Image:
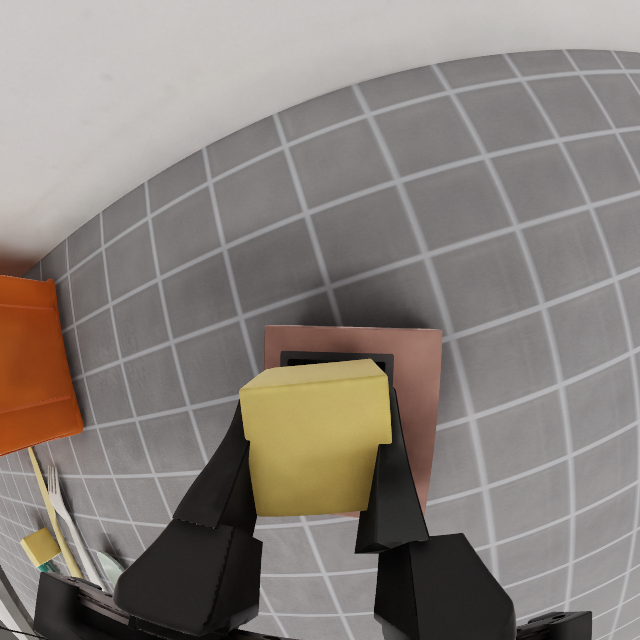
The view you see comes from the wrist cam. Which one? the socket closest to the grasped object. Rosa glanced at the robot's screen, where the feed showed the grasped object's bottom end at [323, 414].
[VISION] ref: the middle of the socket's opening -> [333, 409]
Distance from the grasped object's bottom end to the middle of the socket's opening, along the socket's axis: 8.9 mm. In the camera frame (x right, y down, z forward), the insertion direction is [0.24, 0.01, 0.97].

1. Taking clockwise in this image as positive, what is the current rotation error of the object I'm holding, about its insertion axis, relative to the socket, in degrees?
-6°
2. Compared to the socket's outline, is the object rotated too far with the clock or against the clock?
against
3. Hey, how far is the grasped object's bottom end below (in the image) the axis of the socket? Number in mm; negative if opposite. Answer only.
-0.4
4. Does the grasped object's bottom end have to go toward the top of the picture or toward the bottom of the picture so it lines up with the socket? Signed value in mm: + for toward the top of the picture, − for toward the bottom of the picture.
-0.4
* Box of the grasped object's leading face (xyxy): [266, 358, 377, 464]
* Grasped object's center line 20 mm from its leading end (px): [320, 434]
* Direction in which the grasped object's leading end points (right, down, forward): [0.05, 0.01, 1.00]
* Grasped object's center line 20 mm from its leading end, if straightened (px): [305, 432]
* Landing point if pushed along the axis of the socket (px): [329, 408]
